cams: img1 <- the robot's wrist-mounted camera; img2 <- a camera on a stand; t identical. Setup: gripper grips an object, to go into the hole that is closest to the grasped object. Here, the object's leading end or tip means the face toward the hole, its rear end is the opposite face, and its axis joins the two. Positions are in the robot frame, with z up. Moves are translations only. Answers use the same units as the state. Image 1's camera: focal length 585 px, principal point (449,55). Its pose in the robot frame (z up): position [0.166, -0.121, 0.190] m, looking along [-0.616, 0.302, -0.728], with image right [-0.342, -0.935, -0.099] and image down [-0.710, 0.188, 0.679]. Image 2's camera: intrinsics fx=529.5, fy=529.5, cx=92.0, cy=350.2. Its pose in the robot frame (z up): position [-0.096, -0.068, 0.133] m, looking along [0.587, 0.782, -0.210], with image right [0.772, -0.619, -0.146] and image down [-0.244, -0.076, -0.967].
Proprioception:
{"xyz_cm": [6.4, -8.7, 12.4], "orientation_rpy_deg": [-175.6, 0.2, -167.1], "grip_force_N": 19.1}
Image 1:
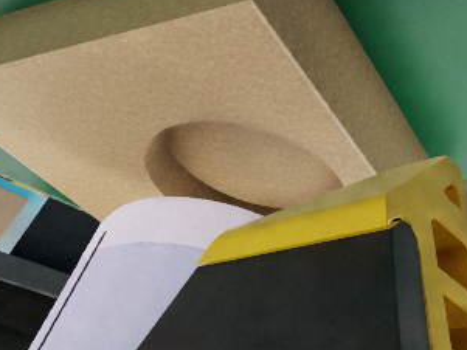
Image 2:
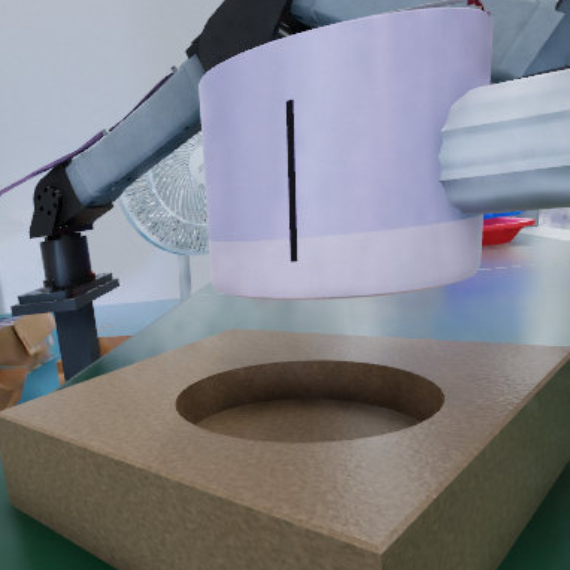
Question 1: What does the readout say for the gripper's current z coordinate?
12.4 cm

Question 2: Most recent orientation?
[-175.6, 0.2, -167.1]
